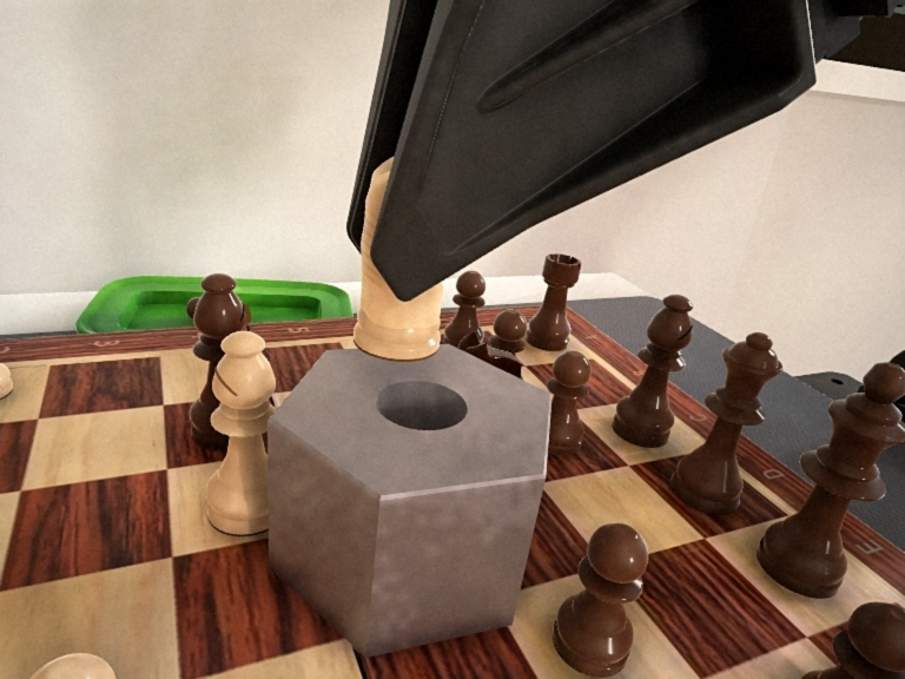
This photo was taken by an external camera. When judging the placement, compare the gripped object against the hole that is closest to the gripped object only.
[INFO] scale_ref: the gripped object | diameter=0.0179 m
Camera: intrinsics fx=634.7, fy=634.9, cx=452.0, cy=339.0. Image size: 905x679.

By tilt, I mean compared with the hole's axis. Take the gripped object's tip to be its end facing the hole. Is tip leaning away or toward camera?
toward
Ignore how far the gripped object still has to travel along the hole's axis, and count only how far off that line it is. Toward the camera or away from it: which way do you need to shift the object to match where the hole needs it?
Toward
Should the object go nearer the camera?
Yes
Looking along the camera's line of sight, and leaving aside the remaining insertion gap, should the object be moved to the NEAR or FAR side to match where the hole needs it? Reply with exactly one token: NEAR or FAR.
NEAR
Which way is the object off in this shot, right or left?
It's off to the left.
